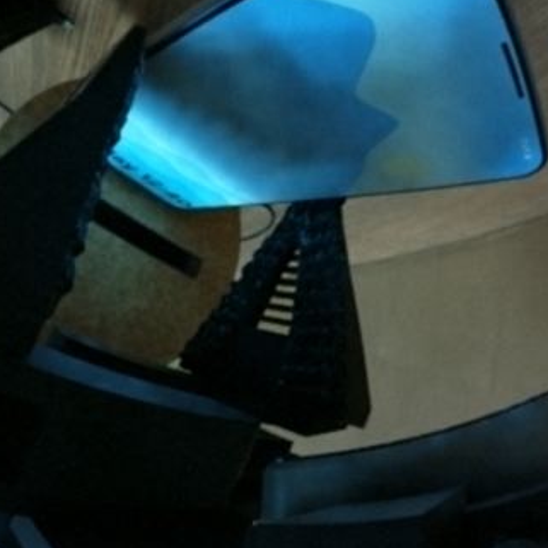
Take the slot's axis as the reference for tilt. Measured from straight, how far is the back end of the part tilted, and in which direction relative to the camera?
2°, toward the camera
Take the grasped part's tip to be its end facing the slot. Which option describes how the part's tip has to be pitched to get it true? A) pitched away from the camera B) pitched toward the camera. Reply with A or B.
B
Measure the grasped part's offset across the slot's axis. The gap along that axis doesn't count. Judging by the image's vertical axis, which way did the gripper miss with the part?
Up
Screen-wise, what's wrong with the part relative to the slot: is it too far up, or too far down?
It's too far up on the screen.
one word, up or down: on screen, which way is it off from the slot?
up
